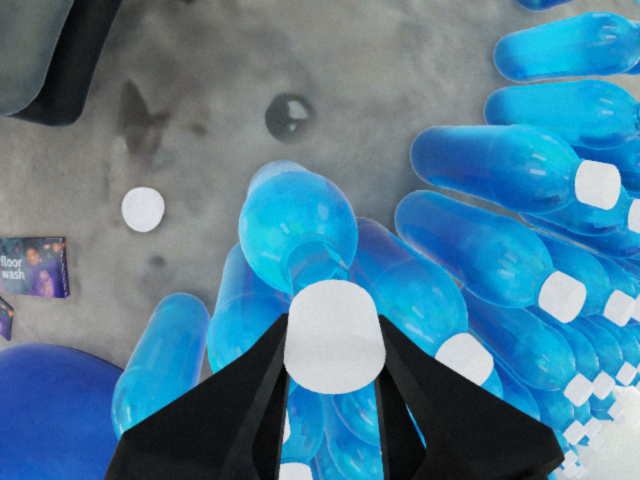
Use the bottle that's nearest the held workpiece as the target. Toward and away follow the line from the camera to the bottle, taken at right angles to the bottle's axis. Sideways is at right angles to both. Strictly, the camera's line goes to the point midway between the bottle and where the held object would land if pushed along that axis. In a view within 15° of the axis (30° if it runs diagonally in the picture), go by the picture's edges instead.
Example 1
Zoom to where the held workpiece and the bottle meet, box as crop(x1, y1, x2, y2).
crop(260, 220, 420, 380)
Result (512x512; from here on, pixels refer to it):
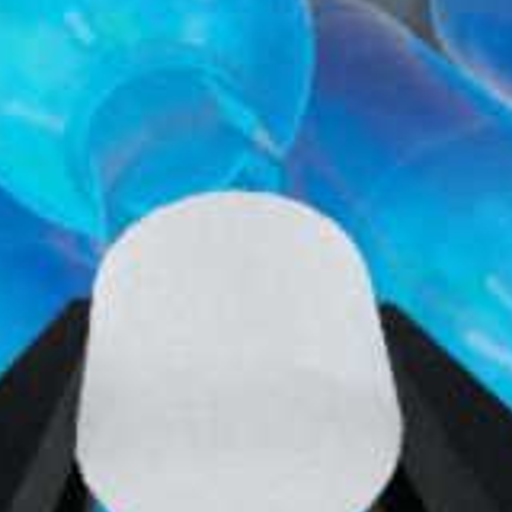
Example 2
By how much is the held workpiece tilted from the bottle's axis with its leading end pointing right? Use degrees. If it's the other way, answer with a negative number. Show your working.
Leading end at [232, 305]
20 mm back along its center line: [239, 438]
If it were straight, that would be at [278, 412]
The difference has a component of 47.2 px left
At about 10.59 px/mm, that's 47.2 / 10.59 = 4.5 mm
Its back end leans asin(4.5 / 20) = 13° that way, so its leading end points right
So: 13
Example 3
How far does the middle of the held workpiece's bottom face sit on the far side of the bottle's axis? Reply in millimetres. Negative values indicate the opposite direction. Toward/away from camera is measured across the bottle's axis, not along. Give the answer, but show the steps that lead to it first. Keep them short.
Leading end at [232, 305], bottle at [200, 215]
Gap along the axis ≈ 18.4 mm
Pushed straight on, it lands at [200, 231]
Its miss has a component of 15.6 px away from the camera
Scale that way ≈ 6.93 px/mm
Offset = 15.6 / 6.93 = 2.3 mm
So: 2.3
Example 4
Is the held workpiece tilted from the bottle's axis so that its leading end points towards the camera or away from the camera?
towards
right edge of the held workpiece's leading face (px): [366, 267]
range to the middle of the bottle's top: 12.7 cm
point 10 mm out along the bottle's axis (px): [216, 252]
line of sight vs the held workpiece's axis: 40 degrees
